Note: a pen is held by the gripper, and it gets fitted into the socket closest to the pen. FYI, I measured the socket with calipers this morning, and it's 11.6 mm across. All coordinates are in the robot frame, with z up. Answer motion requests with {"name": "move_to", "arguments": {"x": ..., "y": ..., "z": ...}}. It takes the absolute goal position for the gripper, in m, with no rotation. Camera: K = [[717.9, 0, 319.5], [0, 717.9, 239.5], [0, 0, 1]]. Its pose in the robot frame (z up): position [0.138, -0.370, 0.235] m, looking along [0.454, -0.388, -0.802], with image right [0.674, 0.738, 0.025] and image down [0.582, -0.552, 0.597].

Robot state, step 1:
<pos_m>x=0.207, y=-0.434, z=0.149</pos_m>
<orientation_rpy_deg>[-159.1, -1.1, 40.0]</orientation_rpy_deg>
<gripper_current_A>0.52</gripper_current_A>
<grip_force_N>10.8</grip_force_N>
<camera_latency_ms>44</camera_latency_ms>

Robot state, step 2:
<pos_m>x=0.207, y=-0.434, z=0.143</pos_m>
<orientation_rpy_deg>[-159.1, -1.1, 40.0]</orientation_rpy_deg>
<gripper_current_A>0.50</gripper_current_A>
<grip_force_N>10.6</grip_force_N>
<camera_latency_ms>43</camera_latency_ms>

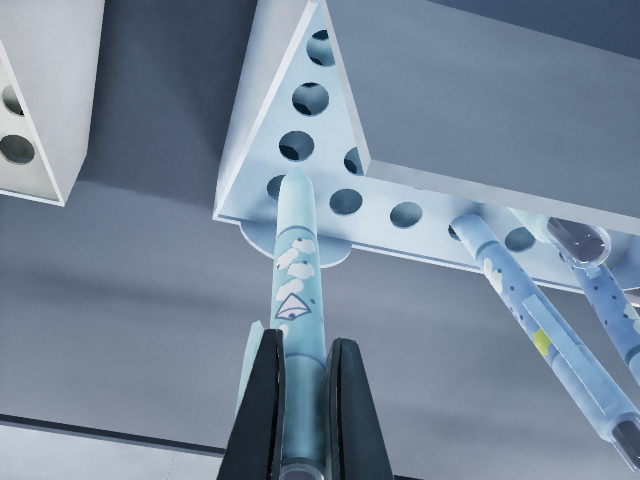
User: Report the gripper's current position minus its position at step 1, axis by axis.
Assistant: x=0.000, y=0.000, z=-0.006
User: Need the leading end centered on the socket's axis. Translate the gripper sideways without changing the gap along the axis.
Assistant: {"name": "move_to", "arguments": {"x": 0.206, "y": -0.433, "z": 0.143}}
